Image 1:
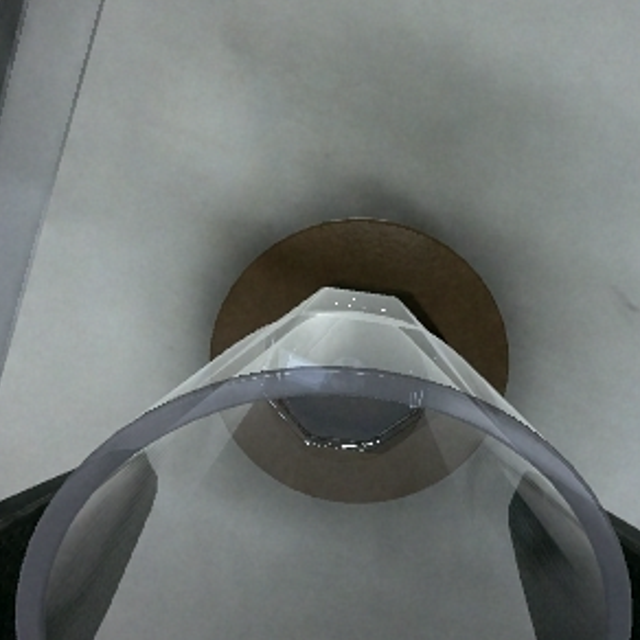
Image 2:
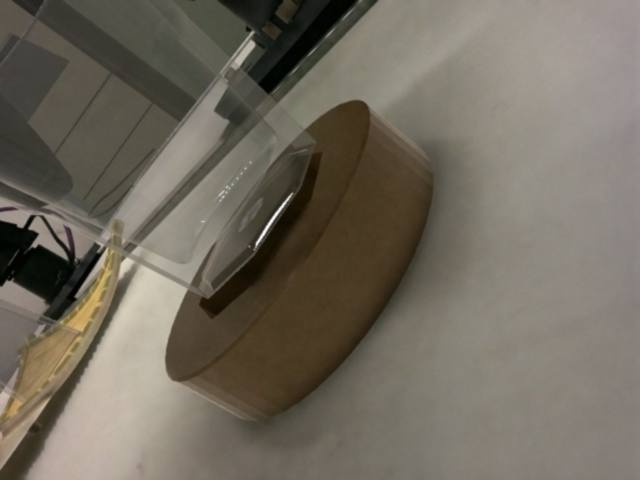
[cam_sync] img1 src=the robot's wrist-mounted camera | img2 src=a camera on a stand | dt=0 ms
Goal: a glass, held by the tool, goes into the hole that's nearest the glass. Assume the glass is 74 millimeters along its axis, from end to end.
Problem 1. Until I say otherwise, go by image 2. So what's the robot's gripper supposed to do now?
Shift the glass 2.4 mm down in the image and 2.4 mm away from the camera. Then push it straight in.
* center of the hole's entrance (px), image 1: (360, 371)
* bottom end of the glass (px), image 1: (348, 372)
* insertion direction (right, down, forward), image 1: [-0.02, -0.19, 0.98]
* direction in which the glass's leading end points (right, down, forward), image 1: [-0.02, -0.22, 0.98]
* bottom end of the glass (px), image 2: (255, 217)
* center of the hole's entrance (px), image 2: (258, 231)
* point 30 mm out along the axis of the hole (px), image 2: (159, 163)
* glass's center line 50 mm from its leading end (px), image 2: (80, 92)
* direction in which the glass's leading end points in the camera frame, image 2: [0.77, 0.56, 0.30]
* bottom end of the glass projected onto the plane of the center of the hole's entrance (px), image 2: (265, 225)
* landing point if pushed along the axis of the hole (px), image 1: (348, 368)
